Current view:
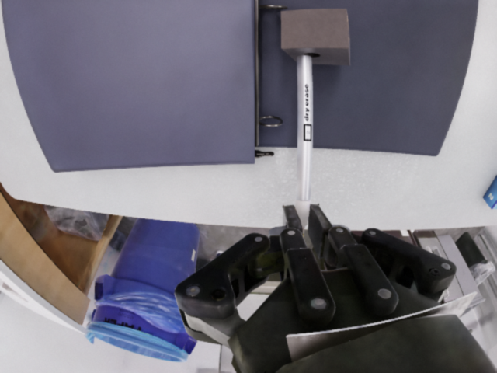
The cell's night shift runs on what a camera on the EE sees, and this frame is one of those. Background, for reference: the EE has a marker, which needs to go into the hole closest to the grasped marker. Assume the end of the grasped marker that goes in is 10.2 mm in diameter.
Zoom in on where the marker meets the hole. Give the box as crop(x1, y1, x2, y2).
crop(250, 20, 350, 120)
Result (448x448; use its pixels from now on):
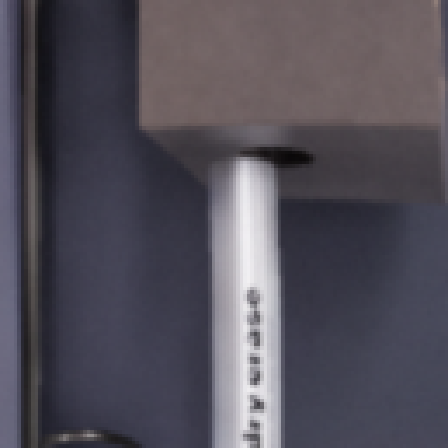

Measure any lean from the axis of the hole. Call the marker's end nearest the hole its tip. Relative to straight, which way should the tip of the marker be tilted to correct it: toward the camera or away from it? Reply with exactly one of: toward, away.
toward

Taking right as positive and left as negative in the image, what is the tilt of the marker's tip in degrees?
-2°

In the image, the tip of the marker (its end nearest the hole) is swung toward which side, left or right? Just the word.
left
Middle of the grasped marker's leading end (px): [241, 165]
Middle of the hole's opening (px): [275, 157]
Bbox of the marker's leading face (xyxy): [208, 154, 275, 176]
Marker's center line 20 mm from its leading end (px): [245, 287]
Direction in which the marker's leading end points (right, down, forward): [0.00, -0.98, -0.20]
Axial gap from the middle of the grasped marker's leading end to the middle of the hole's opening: 2.2 mm
